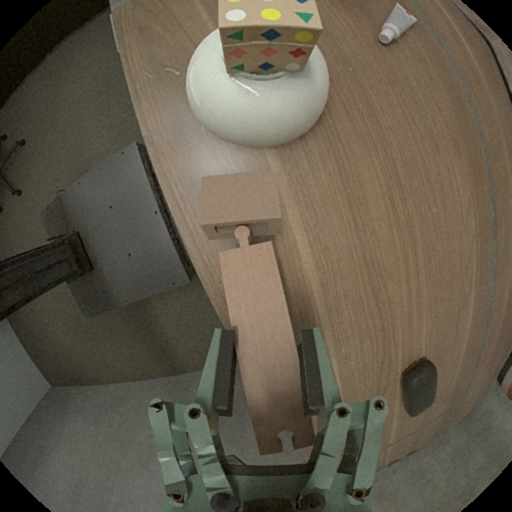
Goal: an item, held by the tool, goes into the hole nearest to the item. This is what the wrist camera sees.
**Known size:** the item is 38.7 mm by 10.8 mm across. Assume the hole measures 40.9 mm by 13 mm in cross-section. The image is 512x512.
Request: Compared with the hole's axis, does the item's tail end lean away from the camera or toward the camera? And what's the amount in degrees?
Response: toward, 1°
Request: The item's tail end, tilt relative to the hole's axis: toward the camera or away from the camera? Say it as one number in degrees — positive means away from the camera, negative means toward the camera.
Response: -1
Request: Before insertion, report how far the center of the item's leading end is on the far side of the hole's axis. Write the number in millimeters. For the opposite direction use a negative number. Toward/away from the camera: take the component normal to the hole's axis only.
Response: -0.2
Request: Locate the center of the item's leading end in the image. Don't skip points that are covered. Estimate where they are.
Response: (241, 228)
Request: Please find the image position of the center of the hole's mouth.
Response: (241, 227)
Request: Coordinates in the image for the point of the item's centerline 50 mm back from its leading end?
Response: (254, 292)
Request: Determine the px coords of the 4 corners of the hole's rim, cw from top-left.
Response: (213, 226), (268, 221), (268, 229), (216, 233)
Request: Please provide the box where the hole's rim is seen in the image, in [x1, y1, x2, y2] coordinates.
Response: [213, 221, 268, 233]
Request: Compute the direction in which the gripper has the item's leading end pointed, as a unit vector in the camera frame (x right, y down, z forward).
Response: [-0.20, -0.92, 0.33]
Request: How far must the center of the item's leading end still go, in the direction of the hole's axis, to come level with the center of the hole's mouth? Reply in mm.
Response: 0.9 mm
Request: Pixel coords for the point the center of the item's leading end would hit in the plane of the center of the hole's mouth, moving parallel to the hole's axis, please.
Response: (241, 227)
